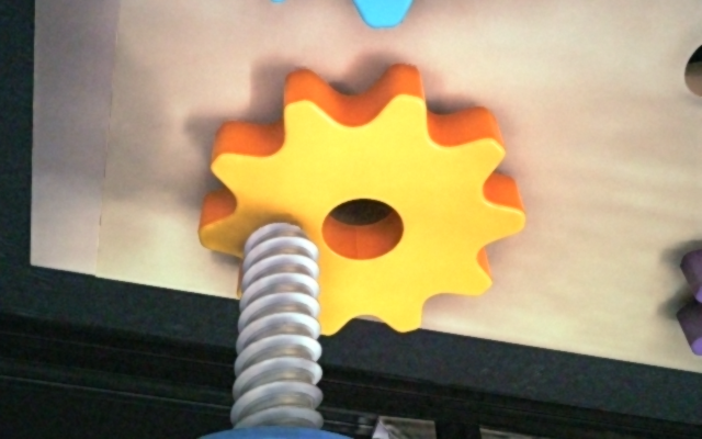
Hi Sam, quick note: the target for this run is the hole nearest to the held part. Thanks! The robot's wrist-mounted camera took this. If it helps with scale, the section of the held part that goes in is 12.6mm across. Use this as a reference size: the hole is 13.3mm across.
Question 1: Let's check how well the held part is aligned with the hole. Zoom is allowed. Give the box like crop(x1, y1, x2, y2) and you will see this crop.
crop(90, 59, 470, 439)
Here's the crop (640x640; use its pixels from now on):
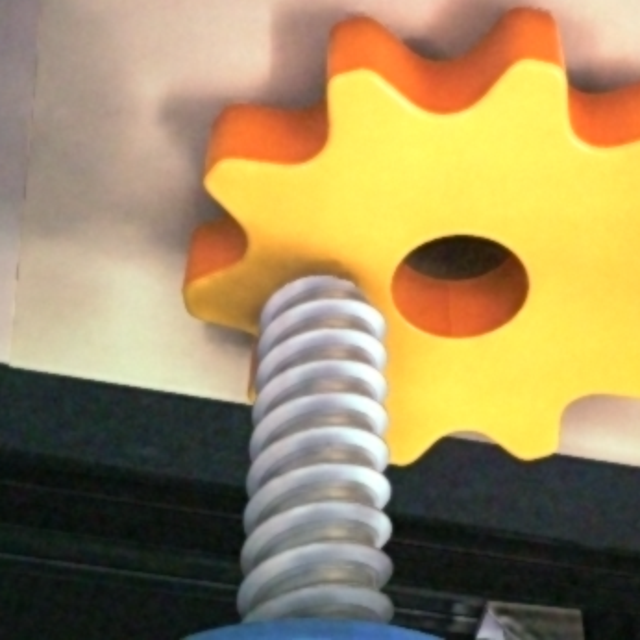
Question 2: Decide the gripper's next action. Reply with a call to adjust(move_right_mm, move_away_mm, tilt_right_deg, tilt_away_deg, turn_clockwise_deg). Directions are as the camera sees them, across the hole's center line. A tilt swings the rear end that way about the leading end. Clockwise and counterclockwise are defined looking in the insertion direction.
adjust(13.9, -1.8, -1, 0, 0)
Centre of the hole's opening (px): (459, 289)
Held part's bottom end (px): (317, 316)
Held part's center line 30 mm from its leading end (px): (308, 568)
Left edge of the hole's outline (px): (390, 289)
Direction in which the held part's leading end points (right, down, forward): [-0.05, -0.65, 0.76]
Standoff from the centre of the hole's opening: 1.8 mm
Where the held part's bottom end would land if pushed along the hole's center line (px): (317, 303)
